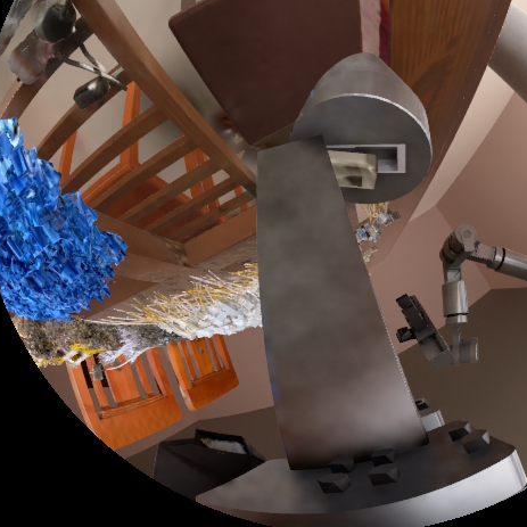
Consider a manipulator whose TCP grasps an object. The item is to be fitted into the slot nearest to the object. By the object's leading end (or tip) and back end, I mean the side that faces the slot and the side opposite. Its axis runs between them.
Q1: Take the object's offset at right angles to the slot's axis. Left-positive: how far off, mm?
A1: 7 mm
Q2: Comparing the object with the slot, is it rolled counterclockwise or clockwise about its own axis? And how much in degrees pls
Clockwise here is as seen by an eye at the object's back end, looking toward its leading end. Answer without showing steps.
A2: 11 deg clockwise
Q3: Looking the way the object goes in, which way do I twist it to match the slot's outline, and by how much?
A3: Counterclockwise, 11°
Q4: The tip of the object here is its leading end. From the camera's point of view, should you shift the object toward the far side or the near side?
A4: The near side
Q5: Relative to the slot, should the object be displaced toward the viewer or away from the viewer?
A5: Toward the viewer
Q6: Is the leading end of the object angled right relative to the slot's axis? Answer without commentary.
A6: no
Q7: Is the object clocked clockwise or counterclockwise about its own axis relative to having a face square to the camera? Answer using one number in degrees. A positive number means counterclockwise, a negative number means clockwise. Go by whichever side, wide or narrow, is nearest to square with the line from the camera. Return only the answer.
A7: 4
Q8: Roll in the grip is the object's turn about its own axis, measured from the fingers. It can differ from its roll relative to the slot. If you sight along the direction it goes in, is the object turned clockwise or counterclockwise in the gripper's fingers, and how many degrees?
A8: Clockwise, 10 degrees
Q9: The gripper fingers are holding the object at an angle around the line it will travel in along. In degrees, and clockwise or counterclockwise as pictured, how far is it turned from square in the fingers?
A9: 10 degrees, clockwise
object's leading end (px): x=339, y=162
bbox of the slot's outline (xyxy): [318, 146, 397, 170]
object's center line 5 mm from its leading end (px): x=337, y=171
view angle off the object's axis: 44 deg
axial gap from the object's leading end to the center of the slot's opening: 1 mm
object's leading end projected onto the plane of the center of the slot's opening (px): x=339, y=159
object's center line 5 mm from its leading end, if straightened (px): x=336, y=171
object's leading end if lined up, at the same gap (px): x=358, y=162
